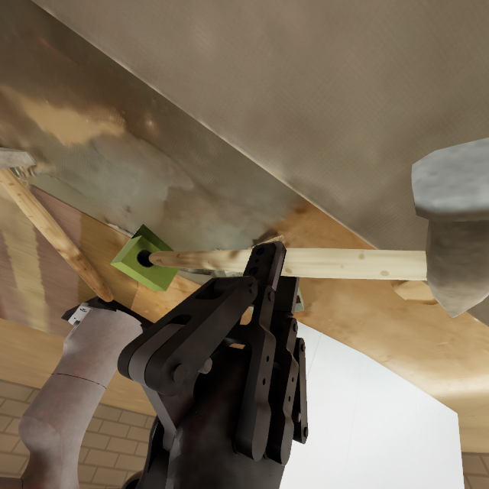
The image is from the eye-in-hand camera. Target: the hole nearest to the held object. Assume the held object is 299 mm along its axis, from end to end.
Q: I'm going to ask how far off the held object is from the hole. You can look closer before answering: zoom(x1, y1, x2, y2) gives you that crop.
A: zoom(120, 210, 220, 310)
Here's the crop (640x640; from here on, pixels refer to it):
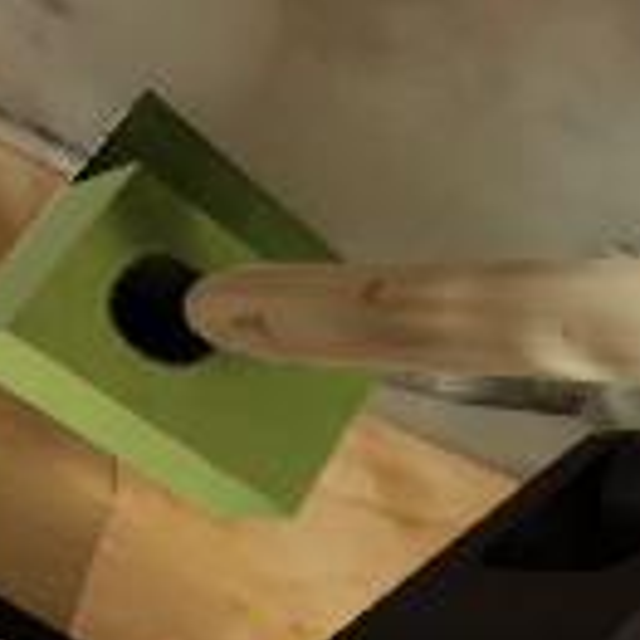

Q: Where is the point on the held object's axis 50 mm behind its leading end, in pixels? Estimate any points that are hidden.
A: (353, 313)

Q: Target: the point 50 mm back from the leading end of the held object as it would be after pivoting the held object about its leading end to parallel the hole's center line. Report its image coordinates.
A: (350, 288)

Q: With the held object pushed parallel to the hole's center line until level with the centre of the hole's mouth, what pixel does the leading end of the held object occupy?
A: (198, 314)

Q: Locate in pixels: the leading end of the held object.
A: (220, 311)

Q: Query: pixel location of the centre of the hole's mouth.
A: (169, 311)

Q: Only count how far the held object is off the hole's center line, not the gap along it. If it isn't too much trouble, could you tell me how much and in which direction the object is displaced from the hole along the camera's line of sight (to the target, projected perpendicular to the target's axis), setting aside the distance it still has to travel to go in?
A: 6.0 mm away from the camera

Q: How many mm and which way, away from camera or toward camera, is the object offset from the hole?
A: 6.0 mm away from the camera.

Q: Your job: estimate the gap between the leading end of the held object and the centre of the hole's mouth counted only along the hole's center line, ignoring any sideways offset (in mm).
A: 9.5 mm
